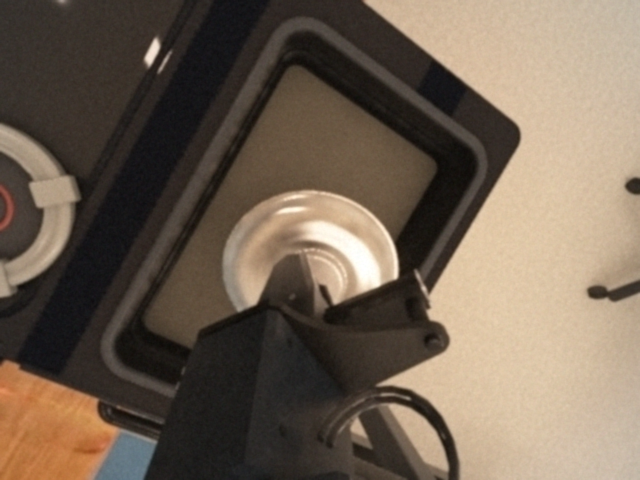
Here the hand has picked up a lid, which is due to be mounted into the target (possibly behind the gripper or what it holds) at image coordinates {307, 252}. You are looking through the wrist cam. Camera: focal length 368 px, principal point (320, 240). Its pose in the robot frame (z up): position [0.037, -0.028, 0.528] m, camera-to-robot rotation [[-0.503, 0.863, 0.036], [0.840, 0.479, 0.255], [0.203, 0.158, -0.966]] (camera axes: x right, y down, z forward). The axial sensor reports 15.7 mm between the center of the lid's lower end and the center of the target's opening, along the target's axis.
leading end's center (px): (310, 274)
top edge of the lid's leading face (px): (308, 190)
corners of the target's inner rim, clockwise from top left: (295, 14), (489, 157), (317, 446), (100, 359)
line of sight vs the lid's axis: 29°
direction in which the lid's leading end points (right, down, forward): [0.02, -0.40, 0.91]
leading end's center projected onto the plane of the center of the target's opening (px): (305, 267)
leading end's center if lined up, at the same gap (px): (312, 257)
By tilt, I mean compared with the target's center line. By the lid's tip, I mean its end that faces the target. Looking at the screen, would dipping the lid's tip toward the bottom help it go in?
Yes
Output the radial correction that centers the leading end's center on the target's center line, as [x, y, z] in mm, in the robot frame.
[-8.8, -3.7, 0.0]
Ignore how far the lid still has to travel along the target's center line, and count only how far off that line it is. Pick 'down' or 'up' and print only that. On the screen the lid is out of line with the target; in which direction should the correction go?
up
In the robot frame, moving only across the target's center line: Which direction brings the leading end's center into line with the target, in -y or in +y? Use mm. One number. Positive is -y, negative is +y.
+3.7
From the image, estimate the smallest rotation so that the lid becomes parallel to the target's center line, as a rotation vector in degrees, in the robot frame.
[-3, -19, 0]
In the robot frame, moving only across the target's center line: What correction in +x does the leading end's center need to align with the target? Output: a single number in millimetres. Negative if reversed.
-8.8
